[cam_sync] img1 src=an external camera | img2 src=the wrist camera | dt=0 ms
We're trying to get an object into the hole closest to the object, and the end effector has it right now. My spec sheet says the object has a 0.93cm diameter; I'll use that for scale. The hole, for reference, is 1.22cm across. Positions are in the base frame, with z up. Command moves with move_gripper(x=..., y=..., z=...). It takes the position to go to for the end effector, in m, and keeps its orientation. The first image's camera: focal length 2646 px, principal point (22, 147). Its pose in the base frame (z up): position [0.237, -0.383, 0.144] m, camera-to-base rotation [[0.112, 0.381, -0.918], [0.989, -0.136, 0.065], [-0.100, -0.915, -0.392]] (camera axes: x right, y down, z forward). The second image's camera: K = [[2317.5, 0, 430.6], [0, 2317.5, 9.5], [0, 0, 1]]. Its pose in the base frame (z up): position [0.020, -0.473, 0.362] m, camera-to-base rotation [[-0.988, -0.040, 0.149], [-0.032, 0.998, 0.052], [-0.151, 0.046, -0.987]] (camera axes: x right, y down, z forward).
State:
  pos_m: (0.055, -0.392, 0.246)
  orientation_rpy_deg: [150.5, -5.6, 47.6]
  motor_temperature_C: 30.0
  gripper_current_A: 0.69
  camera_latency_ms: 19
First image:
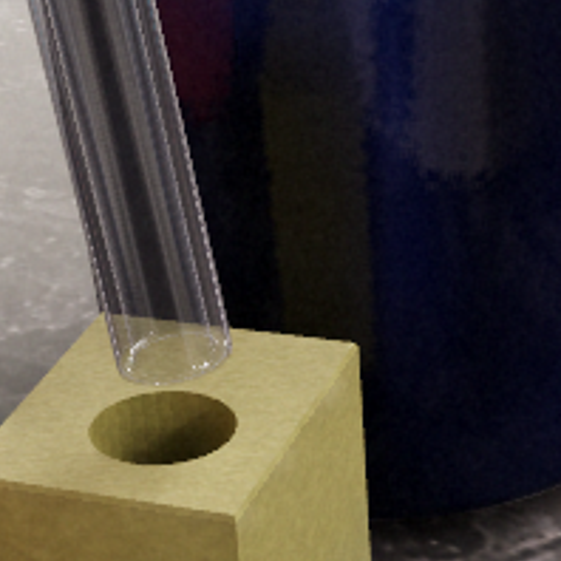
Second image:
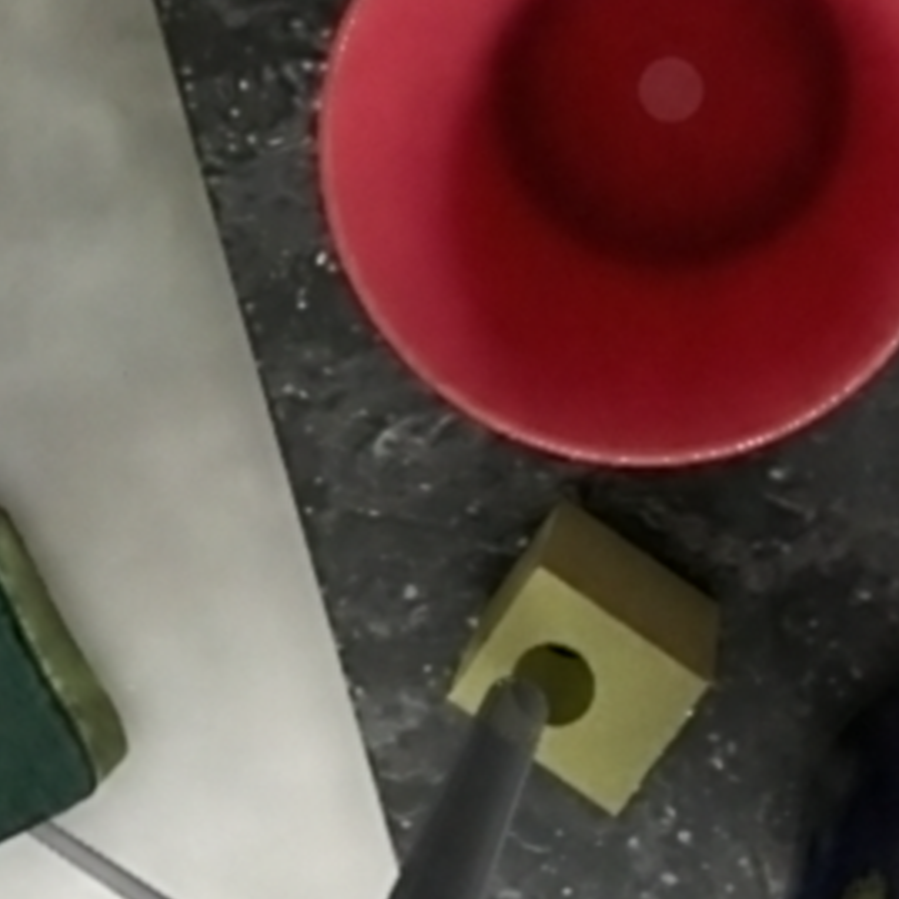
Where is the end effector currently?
(0.055, -0.392, 0.246)
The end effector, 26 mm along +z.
move_gripper(x=0.055, y=-0.392, z=0.272)
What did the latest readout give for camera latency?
19 ms
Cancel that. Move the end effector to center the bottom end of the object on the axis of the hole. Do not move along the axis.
move_gripper(x=0.051, y=-0.393, z=0.246)
